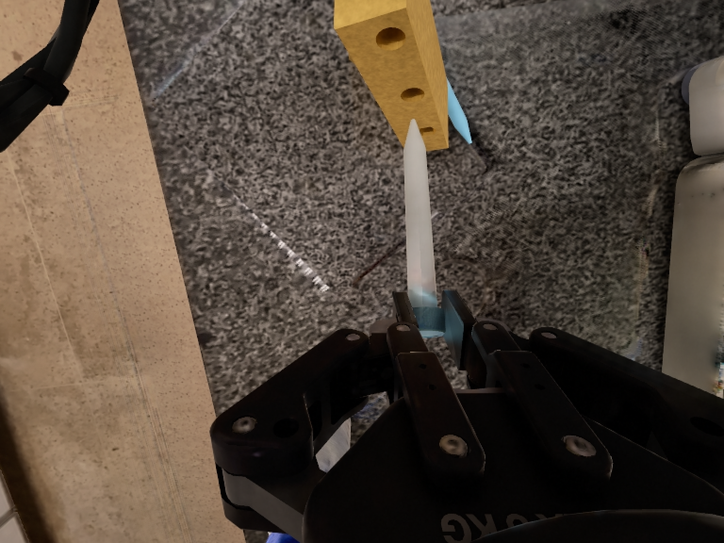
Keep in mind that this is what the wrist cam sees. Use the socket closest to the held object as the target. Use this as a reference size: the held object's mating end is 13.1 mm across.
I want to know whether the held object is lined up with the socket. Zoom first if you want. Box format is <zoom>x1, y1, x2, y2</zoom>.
<zoom>340, 50, 480, 190</zoom>
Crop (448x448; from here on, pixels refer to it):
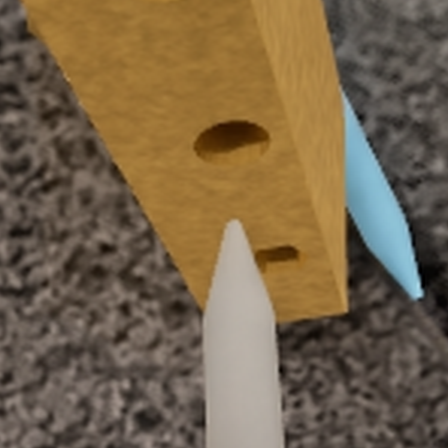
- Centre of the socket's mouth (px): (232, 144)
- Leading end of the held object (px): (233, 225)
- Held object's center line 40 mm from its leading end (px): (242, 396)
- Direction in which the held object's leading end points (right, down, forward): [0.01, -0.94, 0.35]
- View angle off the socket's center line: 57.5°
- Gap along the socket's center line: 16.9 mm
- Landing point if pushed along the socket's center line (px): (233, 144)
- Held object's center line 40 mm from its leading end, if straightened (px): (233, 424)

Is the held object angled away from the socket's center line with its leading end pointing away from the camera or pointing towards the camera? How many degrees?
Away, 15.2°

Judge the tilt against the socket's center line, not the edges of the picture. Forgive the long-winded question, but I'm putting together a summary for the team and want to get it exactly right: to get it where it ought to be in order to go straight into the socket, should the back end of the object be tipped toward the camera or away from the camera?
Away

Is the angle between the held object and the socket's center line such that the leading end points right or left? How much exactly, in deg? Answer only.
Left, 2.3°

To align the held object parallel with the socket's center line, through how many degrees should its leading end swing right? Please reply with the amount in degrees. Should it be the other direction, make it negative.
2.3

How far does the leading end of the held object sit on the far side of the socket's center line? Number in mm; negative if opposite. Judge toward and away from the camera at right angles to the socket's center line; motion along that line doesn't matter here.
0.0
